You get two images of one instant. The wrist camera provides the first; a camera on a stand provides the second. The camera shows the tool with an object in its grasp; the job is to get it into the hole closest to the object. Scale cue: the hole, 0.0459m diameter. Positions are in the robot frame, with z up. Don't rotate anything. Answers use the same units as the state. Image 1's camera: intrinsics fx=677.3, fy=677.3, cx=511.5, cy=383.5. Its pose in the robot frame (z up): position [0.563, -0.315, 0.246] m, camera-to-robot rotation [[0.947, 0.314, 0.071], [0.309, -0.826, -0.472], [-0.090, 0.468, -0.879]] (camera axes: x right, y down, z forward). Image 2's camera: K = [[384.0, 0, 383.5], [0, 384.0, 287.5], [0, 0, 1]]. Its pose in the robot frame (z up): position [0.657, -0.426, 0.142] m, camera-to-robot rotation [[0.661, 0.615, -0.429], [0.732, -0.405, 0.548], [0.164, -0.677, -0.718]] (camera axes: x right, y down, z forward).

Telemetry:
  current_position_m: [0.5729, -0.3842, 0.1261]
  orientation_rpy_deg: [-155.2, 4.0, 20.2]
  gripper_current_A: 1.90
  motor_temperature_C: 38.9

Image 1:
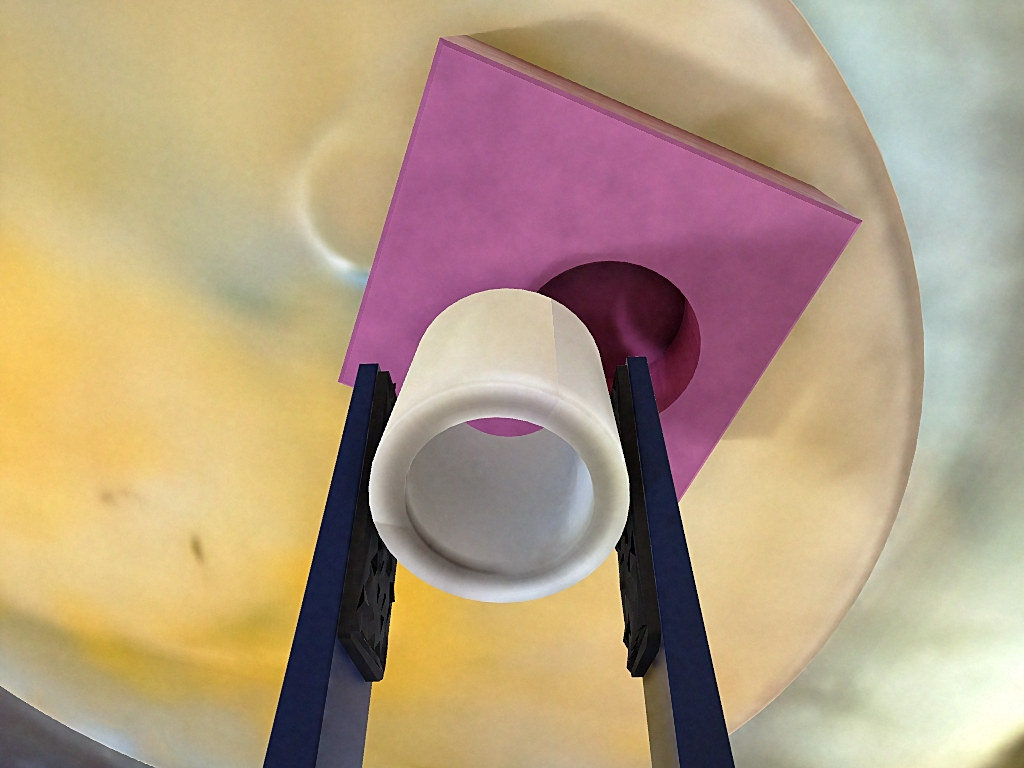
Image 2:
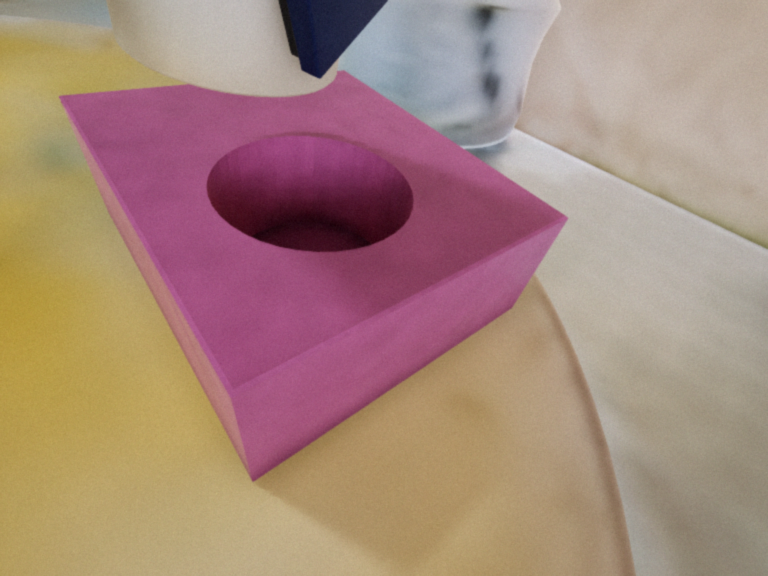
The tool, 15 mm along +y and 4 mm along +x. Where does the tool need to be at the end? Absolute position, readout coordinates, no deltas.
[0.5769, -0.3692, 0.1261]
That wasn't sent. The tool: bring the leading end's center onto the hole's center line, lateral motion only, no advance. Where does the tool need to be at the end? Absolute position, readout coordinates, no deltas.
[0.5950, -0.3789, 0.1261]
